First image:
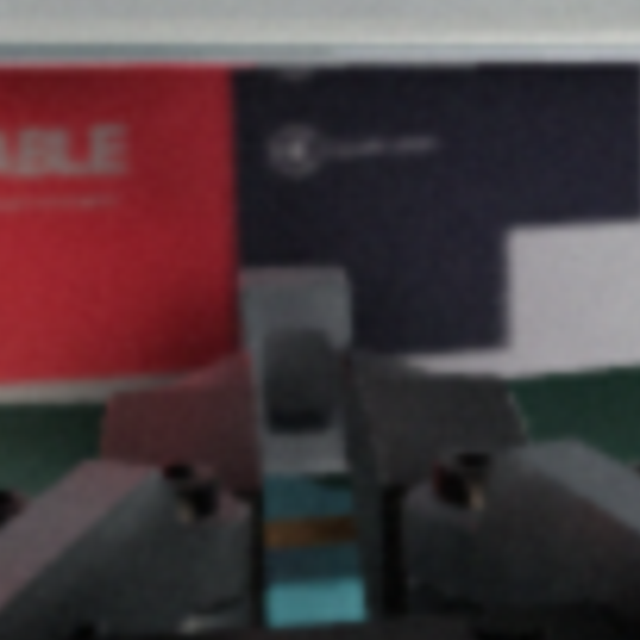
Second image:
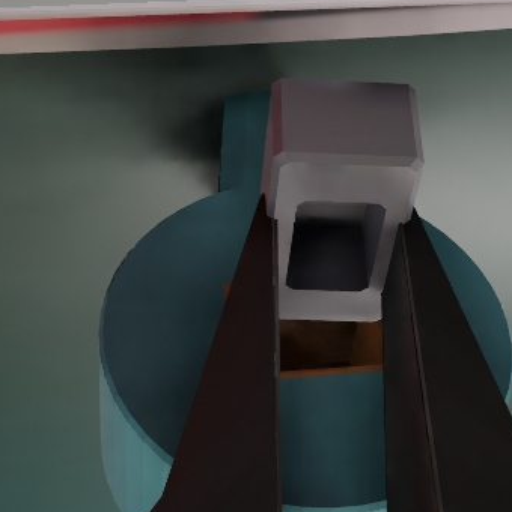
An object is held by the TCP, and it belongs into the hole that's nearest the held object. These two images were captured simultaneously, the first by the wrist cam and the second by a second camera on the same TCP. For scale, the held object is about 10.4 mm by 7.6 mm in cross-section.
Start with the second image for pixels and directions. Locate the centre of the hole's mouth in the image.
(309, 326)
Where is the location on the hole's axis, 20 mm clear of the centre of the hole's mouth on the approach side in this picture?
(336, 160)
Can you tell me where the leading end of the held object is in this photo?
(318, 285)
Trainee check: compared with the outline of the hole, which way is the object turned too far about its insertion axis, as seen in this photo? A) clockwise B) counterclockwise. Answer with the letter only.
A
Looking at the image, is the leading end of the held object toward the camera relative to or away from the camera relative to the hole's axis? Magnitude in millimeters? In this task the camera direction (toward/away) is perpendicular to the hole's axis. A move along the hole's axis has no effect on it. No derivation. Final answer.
2 mm toward
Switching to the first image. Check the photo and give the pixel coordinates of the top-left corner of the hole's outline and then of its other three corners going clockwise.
(234, 524), (349, 516), (368, 539), (248, 548)
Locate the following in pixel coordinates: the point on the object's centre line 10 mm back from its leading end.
(295, 369)
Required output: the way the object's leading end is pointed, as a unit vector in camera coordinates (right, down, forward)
[0.03, 1.00, 0.07]
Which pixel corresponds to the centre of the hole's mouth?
(300, 532)
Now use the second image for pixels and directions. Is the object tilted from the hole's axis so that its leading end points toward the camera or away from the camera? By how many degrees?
4° away
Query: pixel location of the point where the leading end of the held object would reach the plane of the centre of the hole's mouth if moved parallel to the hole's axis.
(308, 343)
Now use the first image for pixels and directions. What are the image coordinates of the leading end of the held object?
(298, 464)
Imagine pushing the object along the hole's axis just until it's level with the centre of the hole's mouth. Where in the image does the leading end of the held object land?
(299, 537)
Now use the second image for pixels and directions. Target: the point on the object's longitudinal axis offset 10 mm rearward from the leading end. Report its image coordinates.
(332, 206)
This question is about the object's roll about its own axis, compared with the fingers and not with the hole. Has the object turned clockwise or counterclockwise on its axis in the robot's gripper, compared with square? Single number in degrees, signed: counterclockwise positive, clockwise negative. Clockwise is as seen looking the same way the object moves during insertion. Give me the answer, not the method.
+1
